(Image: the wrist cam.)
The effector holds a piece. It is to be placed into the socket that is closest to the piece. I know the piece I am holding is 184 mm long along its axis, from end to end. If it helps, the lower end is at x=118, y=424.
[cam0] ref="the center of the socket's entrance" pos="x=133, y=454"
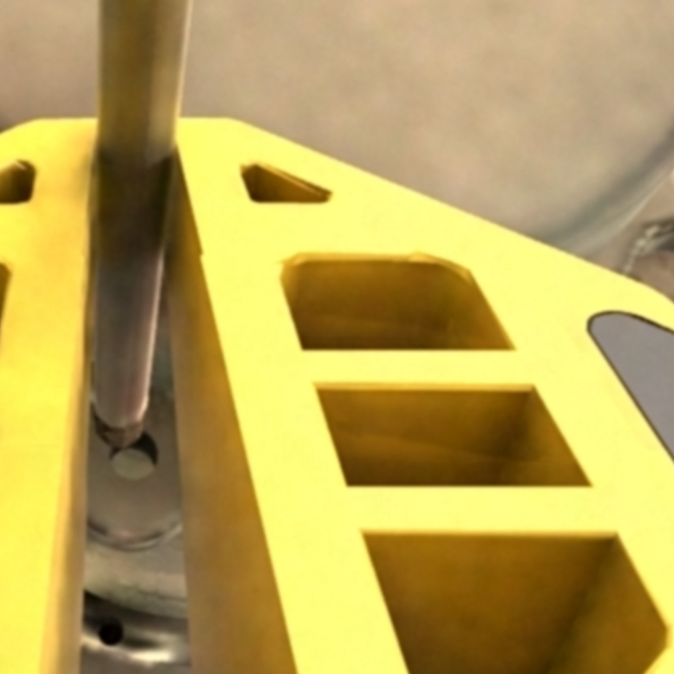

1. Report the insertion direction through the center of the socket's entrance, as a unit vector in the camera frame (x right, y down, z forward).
[0.00, 0.48, 0.88]
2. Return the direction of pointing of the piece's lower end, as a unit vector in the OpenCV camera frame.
[0.00, 0.52, 0.85]
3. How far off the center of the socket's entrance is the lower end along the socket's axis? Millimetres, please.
Hard to tell when looking along the axis: about 20 to 39 mm. A side view would help.
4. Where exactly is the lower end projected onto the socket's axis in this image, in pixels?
x=139, y=404
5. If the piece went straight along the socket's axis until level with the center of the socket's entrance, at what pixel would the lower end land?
x=115, y=471
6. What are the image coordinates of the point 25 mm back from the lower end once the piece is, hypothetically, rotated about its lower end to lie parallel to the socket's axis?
x=123, y=354
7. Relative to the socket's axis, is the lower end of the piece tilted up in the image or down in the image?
down
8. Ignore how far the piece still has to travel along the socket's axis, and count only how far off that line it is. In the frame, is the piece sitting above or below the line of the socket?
Below
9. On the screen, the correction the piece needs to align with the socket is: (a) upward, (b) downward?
(a) upward
